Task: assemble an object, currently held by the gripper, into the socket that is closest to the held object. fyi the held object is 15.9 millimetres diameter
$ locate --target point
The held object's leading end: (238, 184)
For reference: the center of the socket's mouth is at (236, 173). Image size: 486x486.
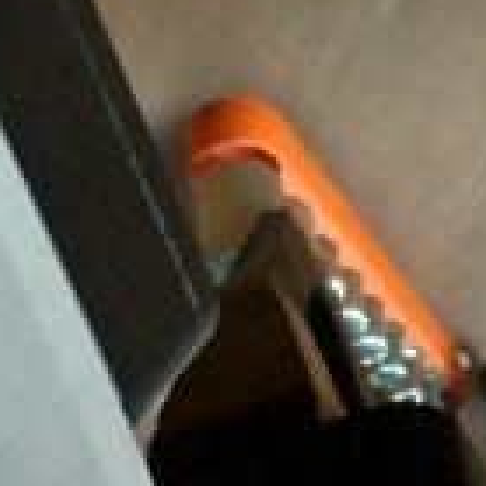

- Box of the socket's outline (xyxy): [194, 144, 280, 199]
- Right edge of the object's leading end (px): (281, 180)
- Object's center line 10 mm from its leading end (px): (242, 227)
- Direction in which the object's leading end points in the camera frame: [-0.05, -0.72, 0.70]
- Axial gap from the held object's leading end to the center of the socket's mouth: 2.8 mm
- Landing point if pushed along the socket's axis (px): (237, 173)
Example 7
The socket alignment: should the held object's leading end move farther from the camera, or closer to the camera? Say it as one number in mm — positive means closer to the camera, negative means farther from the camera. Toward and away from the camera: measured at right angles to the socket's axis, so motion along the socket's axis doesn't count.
0.0
